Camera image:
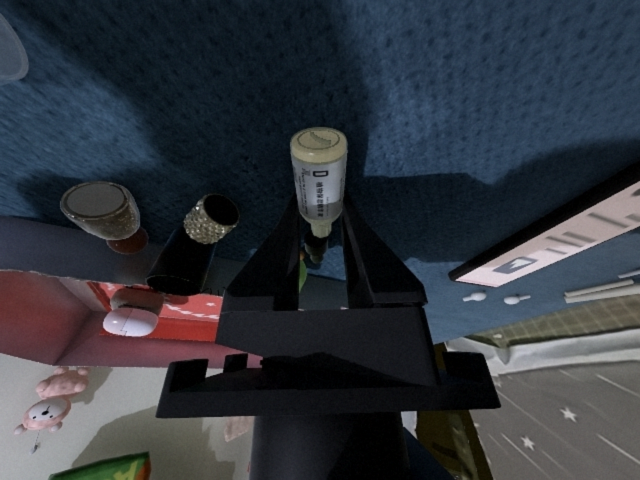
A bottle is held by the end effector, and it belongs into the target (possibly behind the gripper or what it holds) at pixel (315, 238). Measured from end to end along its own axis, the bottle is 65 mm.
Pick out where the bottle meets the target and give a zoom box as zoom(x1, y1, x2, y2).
zoom(270, 160, 390, 280)
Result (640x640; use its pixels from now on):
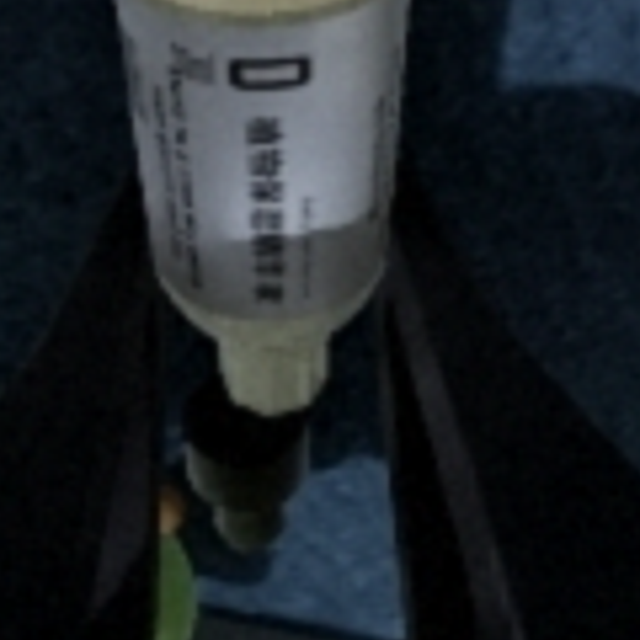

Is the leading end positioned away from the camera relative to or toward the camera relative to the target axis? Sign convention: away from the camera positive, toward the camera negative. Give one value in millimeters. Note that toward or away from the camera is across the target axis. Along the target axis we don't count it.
-2.5

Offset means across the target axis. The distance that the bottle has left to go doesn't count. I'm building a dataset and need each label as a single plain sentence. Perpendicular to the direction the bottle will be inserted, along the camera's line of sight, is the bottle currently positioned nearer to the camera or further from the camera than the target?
It is positioned nearer to the camera.

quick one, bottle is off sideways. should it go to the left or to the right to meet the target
to the left

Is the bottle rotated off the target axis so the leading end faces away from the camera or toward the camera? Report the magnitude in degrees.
0°
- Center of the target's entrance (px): [244, 416]
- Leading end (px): [273, 375]
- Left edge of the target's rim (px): [190, 419]
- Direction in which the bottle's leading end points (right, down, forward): [0.03, 0.63, 0.78]
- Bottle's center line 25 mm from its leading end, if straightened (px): [268, 233]
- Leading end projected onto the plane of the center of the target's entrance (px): [275, 428]
